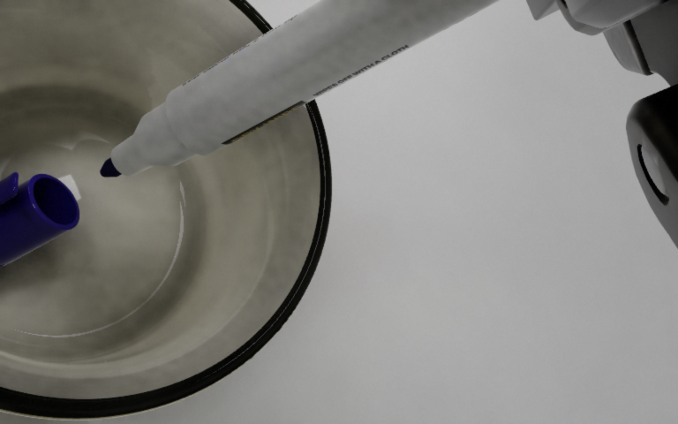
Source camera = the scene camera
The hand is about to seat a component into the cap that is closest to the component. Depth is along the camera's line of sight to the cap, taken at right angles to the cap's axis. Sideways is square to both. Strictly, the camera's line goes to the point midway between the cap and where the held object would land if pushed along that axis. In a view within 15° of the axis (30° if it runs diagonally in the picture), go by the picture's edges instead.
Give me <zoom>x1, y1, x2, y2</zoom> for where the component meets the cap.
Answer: <zoom>0, 50, 290, 340</zoom>
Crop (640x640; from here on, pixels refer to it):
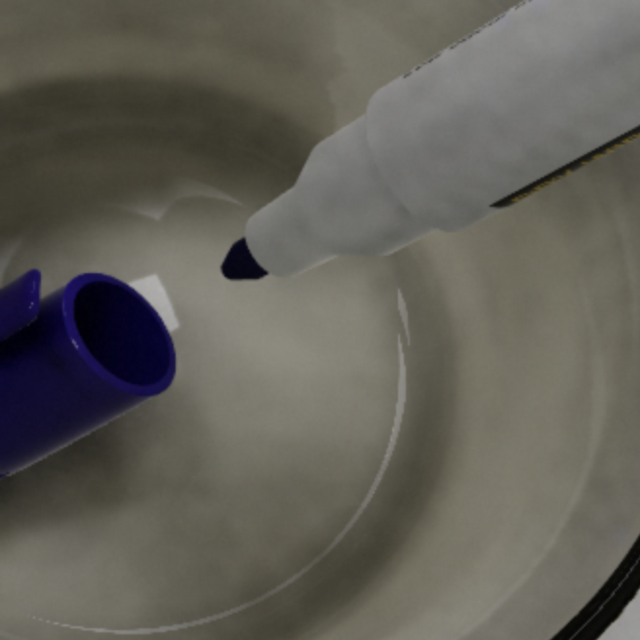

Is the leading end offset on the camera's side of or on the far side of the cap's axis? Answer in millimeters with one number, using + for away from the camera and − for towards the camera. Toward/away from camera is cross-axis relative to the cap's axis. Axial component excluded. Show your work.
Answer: Leading end at (225, 273), cap at (123, 333)
Gap along the axis ≈ 19.7 mm
Pushed straight in, it lands at (83, 356)
Its miss has a component of 45.7 px towards the camera
Scale that way ≈ 5.88 px/mm
Offset = 45.7 / 5.88 = 7.8 mm
Final answer: -7.8

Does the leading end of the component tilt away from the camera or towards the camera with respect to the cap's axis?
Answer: Away

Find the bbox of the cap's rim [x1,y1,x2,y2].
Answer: [73, 281, 169, 385]

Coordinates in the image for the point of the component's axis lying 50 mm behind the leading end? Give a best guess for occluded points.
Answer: (606, 56)

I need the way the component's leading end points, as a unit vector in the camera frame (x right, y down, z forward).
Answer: [-0.84, 0.35, 0.42]

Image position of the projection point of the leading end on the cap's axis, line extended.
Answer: (259, 253)
